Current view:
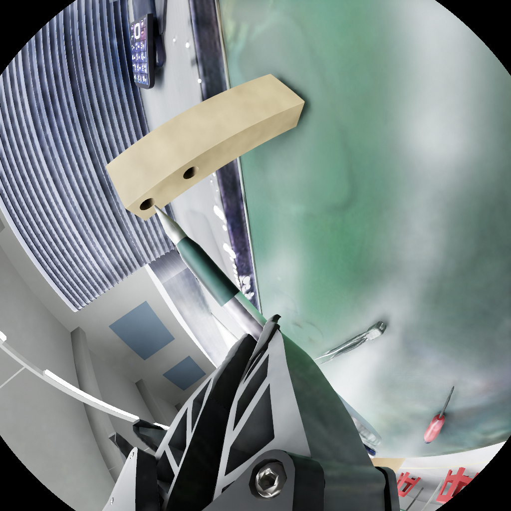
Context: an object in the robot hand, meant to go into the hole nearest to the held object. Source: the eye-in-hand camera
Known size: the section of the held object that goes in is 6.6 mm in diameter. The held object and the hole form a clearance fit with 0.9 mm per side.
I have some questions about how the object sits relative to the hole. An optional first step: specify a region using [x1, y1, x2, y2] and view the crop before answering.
[100, 150, 200, 250]
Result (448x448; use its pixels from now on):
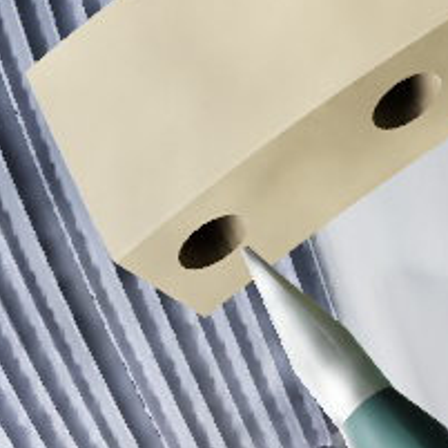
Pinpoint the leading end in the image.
[245, 249]
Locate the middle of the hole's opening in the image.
[213, 242]
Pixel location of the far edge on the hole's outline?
[223, 258]
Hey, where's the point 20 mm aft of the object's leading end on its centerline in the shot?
[353, 391]
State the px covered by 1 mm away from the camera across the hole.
4.7
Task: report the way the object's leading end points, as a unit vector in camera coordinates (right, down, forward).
[-0.66, -0.75, 0.04]
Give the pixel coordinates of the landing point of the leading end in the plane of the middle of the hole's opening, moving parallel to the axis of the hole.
[228, 222]
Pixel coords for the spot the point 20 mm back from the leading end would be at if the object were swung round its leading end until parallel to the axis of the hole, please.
[339, 402]
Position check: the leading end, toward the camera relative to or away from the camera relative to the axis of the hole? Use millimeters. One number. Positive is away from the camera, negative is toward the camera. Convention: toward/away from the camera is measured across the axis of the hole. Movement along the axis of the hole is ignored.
-1.8
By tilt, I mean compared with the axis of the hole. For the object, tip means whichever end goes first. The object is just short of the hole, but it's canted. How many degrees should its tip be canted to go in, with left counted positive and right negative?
-5°
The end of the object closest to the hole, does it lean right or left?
It leans left.
